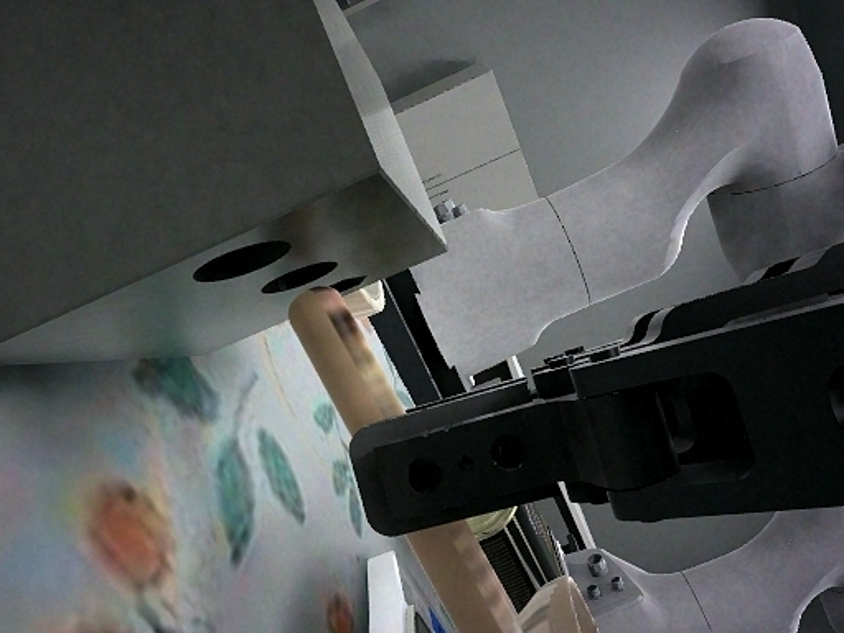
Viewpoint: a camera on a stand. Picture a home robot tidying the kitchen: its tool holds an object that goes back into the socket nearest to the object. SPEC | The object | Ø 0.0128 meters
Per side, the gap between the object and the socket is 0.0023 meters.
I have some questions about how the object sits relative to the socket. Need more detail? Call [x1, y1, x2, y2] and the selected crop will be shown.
[190, 150, 470, 430]
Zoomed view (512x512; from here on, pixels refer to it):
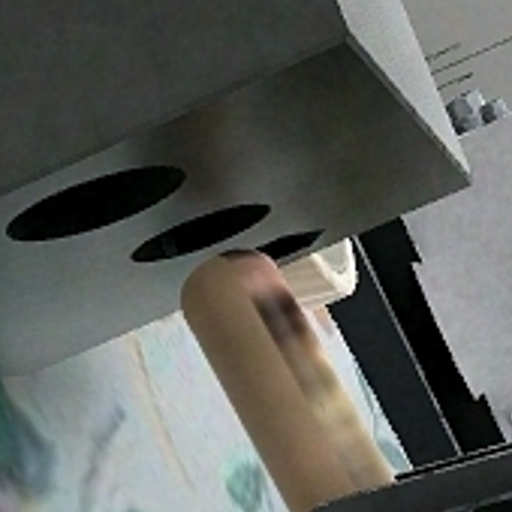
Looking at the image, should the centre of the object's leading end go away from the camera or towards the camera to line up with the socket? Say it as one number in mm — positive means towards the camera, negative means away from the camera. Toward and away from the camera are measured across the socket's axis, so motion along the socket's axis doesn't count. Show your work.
Leading end at (213,261), socket at (201,233)
Gap along the axis ≈ 2.8 mm
Pushed straight in, it lands at (205,240)
Its miss has a component of 7.8 px away from the camera
Scale that way ≈ 1.75 px/mm
Offset = 7.8 / 1.75 = 4.5 mm
Final answer: 4.5
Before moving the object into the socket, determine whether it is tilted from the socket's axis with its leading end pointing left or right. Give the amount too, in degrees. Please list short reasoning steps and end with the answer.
Leading end at (213,261)
20 mm back along its center line: (292,405)
If it were straight, that would be at (273,414)
The difference has a component of 21.7 px right
At about 8.45 px/mm, that's 21.7 / 8.45 = 2.6 mm
Its back end leans asin(2.6 / 20) = 7° that way, so its leading end points left
Final answer: 7 degrees left
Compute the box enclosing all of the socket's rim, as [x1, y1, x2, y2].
[130, 203, 270, 262]
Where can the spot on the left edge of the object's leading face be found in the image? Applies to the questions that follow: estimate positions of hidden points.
(175,281)
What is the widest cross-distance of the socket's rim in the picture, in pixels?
149
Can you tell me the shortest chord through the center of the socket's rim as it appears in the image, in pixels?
31
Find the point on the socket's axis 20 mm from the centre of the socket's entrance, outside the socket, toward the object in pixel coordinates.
(262,391)
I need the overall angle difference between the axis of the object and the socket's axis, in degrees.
8
